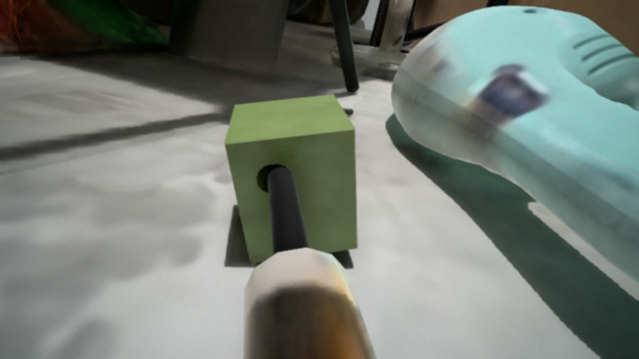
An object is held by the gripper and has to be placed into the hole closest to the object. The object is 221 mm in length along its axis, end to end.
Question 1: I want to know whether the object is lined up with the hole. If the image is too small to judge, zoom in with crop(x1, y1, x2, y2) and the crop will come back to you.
crop(230, 110, 350, 230)
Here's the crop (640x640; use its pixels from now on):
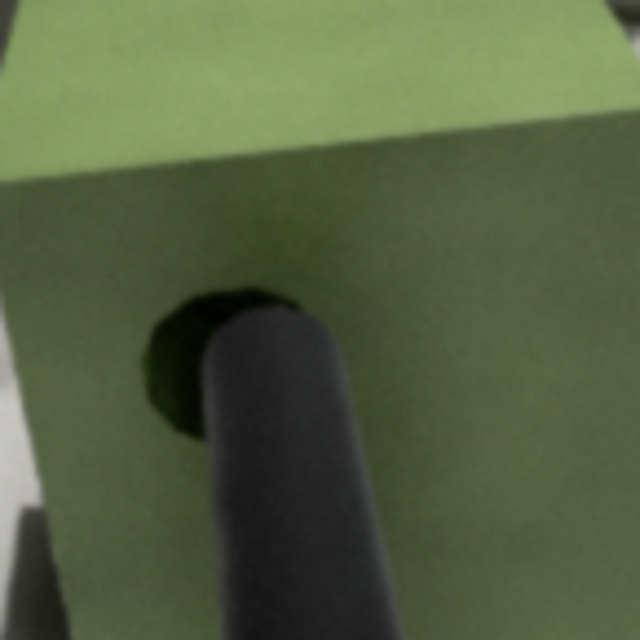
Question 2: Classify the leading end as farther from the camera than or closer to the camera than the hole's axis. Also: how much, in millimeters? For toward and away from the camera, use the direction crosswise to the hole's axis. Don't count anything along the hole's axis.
Closer, 3.8 mm
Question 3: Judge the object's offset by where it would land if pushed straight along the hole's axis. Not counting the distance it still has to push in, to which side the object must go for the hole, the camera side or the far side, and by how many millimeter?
To the far side, 3.8 mm.
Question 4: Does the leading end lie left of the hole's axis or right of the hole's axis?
Right
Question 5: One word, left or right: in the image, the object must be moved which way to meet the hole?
left
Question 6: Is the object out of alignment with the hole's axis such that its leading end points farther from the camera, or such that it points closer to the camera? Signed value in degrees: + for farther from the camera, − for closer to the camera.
0.0
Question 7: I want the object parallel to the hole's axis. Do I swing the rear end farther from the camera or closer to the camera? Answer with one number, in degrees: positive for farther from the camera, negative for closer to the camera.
0.0
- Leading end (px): (272, 359)
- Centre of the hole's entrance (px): (235, 368)
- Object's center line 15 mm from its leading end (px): (281, 525)
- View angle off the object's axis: 27.9 deg
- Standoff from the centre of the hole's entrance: 6.3 mm
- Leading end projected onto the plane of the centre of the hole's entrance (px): (267, 302)
